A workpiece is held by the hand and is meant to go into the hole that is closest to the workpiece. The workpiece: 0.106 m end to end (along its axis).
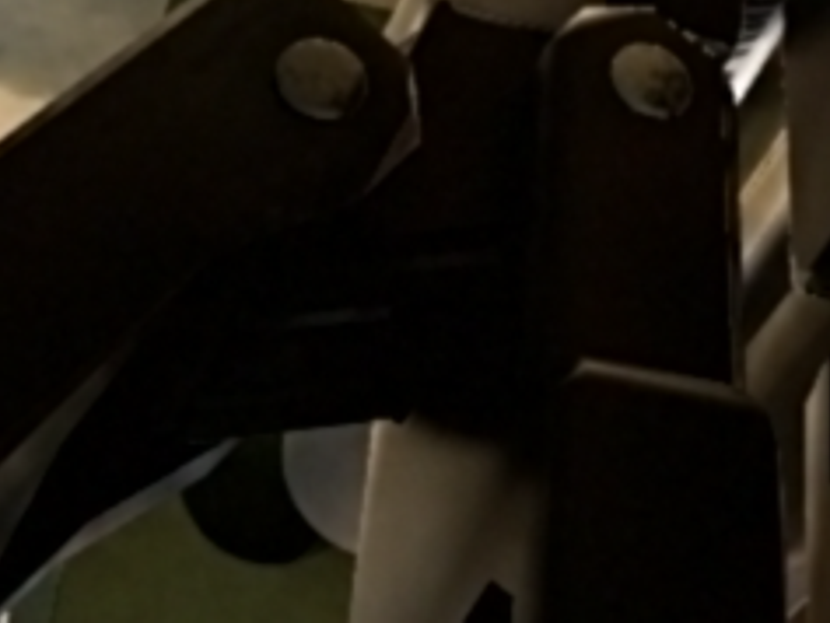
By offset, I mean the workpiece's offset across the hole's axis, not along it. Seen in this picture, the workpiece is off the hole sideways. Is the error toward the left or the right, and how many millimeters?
Toward the right, 7.1 mm
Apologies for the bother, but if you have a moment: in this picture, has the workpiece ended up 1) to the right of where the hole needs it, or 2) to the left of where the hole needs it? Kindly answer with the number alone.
1
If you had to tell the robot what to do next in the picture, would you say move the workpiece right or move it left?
I'd say move it left.
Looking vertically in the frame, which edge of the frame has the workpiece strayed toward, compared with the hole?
The bottom edge
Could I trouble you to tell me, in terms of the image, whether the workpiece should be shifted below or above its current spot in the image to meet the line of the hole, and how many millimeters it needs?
Above, 1.9 mm
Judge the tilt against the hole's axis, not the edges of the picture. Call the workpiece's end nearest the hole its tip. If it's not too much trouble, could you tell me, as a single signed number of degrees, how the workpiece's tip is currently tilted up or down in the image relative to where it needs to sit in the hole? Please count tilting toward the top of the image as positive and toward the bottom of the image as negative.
-27°
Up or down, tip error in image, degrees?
Down 27°
